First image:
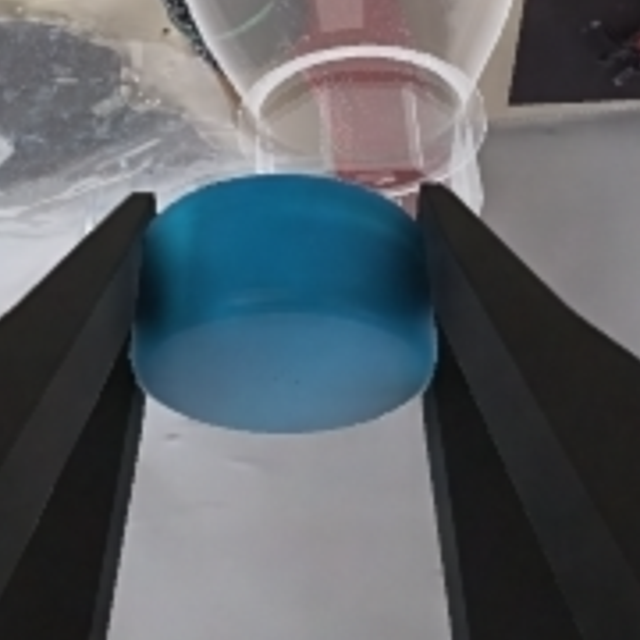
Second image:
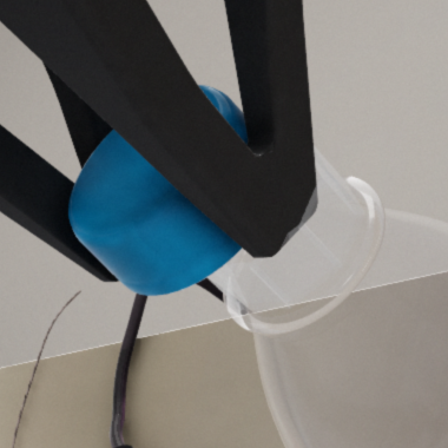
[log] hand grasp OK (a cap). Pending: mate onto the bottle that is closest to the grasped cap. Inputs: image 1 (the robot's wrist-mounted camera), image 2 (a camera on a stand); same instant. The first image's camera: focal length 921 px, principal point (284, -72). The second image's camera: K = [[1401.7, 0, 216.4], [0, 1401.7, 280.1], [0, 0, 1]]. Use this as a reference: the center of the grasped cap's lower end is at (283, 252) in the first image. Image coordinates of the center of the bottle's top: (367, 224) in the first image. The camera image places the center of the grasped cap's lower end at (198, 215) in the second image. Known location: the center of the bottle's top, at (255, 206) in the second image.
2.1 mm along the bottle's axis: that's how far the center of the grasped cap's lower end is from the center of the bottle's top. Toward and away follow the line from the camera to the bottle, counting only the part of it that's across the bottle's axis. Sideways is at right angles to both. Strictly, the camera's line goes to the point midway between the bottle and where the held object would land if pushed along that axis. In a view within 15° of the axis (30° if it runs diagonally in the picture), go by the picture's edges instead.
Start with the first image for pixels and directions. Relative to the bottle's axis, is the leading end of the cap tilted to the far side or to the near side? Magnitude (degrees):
Far side, 2°
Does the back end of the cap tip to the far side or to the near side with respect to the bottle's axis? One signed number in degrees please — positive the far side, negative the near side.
-2
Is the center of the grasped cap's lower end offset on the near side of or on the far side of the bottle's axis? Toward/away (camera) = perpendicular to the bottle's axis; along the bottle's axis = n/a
Far side
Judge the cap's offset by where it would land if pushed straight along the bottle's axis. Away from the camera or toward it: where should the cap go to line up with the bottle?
Toward it
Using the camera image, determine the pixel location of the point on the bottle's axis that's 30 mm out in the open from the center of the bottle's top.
(390, 524)
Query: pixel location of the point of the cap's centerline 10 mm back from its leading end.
(283, 338)
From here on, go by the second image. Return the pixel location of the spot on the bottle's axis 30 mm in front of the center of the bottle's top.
(136, 82)
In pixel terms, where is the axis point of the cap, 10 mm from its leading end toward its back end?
(160, 175)
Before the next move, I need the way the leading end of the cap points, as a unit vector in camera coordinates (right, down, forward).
[0.58, 0.59, 0.55]
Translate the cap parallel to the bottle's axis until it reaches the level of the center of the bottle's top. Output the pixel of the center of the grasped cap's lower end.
(206, 222)
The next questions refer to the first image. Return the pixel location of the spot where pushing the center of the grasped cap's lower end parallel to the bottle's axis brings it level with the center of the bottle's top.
(283, 235)
